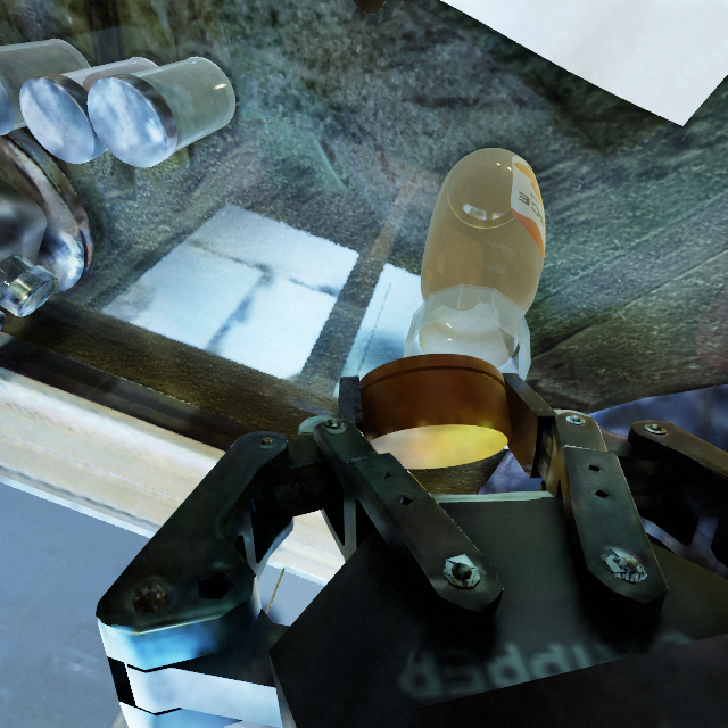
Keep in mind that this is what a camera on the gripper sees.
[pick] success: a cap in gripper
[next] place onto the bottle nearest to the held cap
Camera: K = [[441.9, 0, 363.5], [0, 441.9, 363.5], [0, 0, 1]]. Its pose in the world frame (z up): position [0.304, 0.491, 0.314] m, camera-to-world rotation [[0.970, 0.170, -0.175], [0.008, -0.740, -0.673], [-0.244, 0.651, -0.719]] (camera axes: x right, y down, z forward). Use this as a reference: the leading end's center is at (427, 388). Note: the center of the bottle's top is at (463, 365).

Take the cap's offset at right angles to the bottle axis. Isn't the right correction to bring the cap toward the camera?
Yes
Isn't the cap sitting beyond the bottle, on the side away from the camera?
Yes
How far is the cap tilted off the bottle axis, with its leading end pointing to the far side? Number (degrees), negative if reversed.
-20
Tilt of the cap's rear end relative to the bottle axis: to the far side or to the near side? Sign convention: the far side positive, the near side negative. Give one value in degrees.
+20
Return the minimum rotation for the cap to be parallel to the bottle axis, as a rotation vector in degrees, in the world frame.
[-19, -15, 0]
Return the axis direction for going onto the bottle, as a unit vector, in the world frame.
[0.00, 0.00, -1.00]
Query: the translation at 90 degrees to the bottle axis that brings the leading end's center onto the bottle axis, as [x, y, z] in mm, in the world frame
[11.8, 2.3, 0.0]
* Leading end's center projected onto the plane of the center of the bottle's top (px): (432, 364)
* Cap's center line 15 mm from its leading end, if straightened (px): (421, 417)
